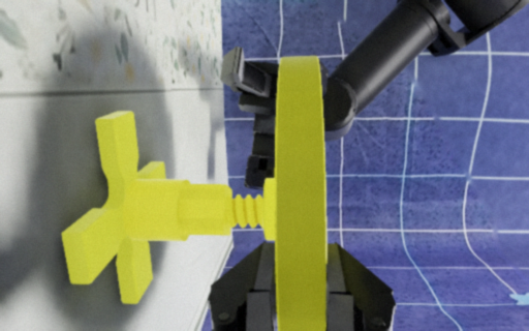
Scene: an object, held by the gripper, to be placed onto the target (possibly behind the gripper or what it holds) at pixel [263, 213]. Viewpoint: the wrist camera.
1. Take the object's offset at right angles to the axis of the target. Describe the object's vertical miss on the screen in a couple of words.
Too far up
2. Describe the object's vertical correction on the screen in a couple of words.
Move it down
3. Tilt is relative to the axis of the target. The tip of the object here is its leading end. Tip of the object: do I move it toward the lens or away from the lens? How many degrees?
Toward the lens, 1.9°
